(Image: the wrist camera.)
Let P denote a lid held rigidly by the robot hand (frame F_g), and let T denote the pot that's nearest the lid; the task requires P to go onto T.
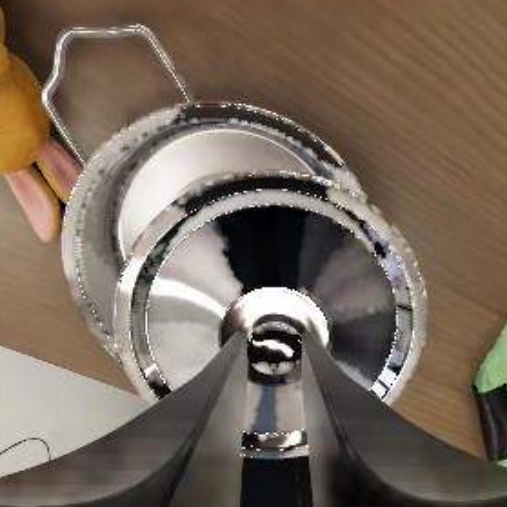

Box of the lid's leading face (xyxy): [139, 196, 403, 438]
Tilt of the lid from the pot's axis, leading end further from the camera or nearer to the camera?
Further
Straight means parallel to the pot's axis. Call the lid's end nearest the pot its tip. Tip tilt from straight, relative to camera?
5° away from the camera.
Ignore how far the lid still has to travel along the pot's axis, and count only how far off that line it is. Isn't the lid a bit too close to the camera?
No
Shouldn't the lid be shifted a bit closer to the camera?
Yes
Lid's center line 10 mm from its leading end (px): (274, 347)
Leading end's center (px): (273, 333)
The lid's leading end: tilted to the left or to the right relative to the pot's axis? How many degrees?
0°
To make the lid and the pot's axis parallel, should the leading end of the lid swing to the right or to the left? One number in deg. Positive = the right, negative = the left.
0
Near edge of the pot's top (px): (233, 101)
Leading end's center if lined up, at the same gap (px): (224, 291)
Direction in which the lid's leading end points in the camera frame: [-0.06, -0.47, 0.88]
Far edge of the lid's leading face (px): (262, 438)
